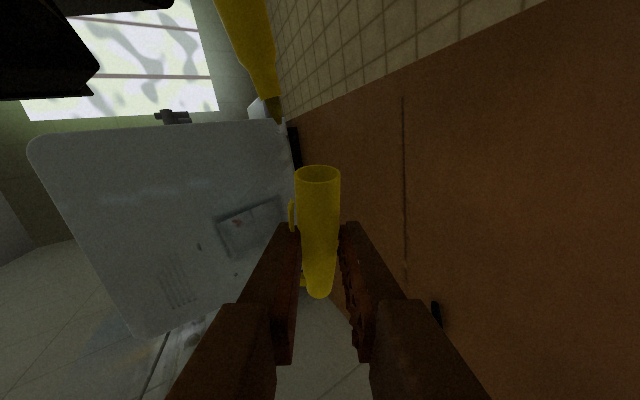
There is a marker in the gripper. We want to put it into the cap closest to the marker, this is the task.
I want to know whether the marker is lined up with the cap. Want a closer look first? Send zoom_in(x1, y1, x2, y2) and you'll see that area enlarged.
zoom_in(130, 0, 420, 290)
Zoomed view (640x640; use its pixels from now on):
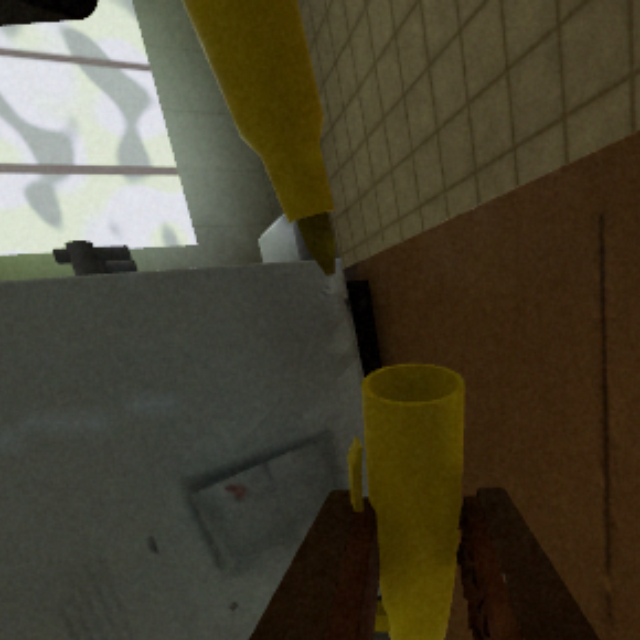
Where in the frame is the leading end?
(330, 274)
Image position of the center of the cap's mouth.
(413, 382)
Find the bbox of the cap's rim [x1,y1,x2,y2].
[367, 365, 458, 402]
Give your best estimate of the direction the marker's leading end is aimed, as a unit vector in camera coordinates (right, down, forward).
[0.24, 0.86, 0.46]
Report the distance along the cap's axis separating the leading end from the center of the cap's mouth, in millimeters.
13 mm
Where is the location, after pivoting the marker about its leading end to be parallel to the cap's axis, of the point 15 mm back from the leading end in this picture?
(311, 107)
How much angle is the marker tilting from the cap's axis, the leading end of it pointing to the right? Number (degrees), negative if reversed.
13
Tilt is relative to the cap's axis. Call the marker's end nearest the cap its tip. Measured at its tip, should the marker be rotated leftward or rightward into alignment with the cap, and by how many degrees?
Leftward, 13°
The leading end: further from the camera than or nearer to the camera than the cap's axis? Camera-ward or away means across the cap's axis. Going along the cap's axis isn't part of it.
Further
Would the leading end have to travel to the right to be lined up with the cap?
Yes
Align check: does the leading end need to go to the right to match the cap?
Yes
